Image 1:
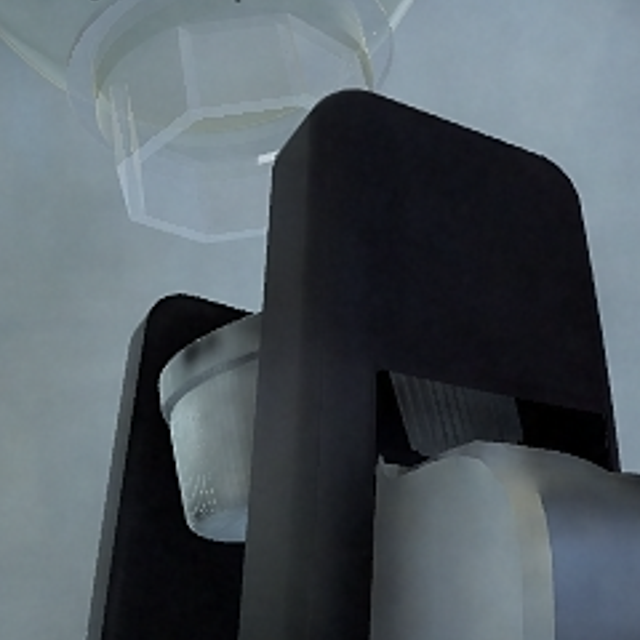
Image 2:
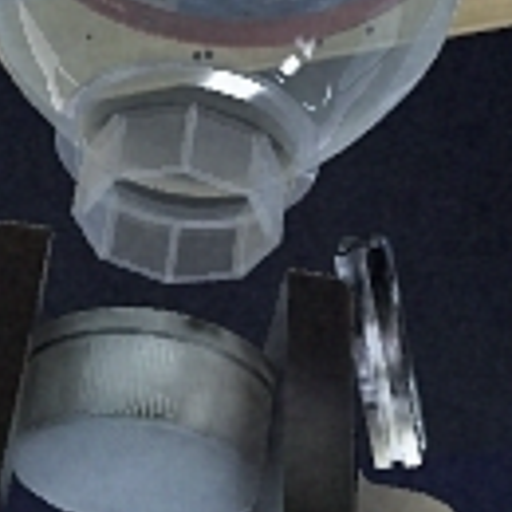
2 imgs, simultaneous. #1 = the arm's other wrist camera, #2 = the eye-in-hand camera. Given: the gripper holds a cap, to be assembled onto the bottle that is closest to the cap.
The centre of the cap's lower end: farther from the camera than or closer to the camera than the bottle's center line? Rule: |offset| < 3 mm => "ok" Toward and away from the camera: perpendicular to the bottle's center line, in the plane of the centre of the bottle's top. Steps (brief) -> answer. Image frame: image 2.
Image 2: leading end at (149, 377), bottle at (176, 227)
Image 1: leading end at (339, 359), bottle at (250, 177)
Let g be the gap along the axis, d the offset away from image 2's camera, and s the offset to the right in image 2
s ≈ -0.6 mm
In image 2 it looks 16.4 mm out along the axis: 0.82 g + 0.57 d = 16.4
In image 1 it looks 4.3 mm across the axis (right is positive): 0.89 d + 0.46 s = 4.3
Solving: g = 16.4 mm, d = 5.1 mm
So: Farther

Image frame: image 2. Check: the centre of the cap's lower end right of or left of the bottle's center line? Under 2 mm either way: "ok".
ok

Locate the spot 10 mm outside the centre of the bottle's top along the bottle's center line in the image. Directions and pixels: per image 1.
(270, 283)

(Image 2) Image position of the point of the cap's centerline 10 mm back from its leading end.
(138, 459)

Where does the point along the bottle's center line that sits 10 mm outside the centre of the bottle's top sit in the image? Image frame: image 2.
(165, 303)

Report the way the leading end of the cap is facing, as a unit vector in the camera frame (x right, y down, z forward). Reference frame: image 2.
[0.13, -0.82, 0.56]

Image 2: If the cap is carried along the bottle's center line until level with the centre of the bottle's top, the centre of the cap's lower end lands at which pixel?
(167, 252)

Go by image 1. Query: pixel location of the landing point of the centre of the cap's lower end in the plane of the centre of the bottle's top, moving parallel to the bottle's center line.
(301, 185)
